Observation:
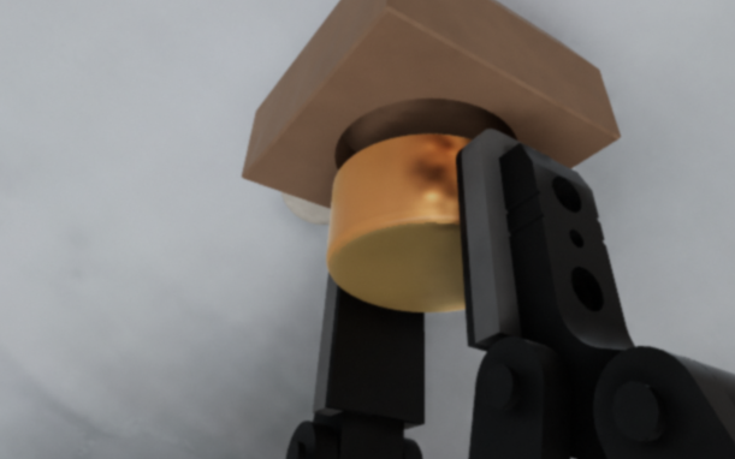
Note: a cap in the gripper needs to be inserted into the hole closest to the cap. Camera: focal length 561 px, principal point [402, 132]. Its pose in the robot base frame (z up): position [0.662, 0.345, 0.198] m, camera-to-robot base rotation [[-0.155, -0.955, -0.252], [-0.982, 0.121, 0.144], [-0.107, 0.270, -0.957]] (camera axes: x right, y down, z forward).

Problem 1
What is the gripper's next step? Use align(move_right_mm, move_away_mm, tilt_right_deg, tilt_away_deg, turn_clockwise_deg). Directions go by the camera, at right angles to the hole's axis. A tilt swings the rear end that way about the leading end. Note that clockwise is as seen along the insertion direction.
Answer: align(0.0, 0.3, 1, 1, 0)
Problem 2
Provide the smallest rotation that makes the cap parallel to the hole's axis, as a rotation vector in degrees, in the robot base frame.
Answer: [1, -1, 0]
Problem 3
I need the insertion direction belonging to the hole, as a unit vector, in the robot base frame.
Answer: [0.58, 0.00, -0.82]
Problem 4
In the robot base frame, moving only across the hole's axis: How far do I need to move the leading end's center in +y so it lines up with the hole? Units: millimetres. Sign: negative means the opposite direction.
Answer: 0.1
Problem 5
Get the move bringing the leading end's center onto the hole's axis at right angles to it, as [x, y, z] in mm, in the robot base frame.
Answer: [-0.3, 0.1, -0.2]
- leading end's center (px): [428, 193]
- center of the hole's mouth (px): [426, 160]
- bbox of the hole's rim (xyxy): [334, 98, 519, 209]
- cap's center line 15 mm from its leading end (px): [429, 257]
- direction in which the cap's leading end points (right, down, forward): [0.02, -0.76, 0.65]
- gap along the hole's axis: 9.0 mm
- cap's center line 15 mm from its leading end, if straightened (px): [430, 257]
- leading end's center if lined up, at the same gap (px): [428, 194]
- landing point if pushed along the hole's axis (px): [426, 160]
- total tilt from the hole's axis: 1 deg
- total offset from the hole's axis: 0.3 mm
